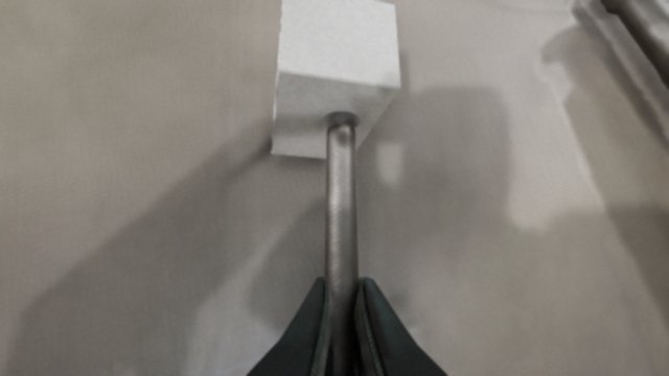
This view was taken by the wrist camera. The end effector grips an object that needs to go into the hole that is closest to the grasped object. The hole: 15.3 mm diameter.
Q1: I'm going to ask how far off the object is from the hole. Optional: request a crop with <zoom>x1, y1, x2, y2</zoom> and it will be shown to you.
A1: <zoom>260, 80, 420, 240</zoom>
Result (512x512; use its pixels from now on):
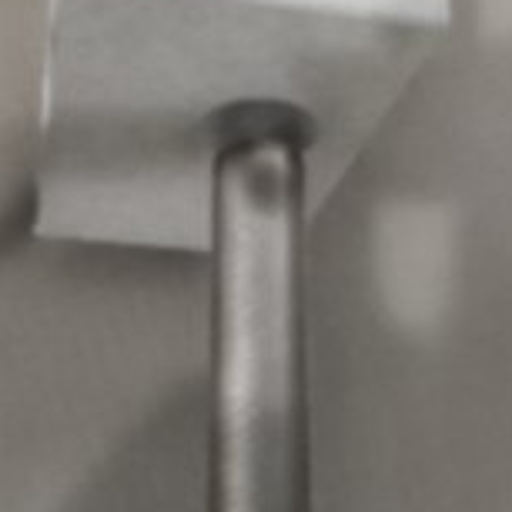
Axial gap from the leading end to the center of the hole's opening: 5.6 mm
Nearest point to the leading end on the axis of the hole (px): (258, 173)
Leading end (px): (258, 160)
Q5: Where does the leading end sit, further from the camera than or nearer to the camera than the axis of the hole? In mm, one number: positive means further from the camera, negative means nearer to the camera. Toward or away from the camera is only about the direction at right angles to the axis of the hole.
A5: -3.2
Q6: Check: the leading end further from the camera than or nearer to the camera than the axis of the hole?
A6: Nearer
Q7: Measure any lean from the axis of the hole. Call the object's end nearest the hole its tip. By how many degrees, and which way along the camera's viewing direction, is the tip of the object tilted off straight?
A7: 3.7° away from the camera
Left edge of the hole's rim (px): (195, 133)
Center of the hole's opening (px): (258, 132)
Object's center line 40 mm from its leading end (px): (260, 496)
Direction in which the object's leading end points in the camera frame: [0.00, -0.93, 0.36]
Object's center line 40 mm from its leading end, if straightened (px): (260, 500)
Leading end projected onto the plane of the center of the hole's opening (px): (258, 118)
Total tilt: 3.7 degrees
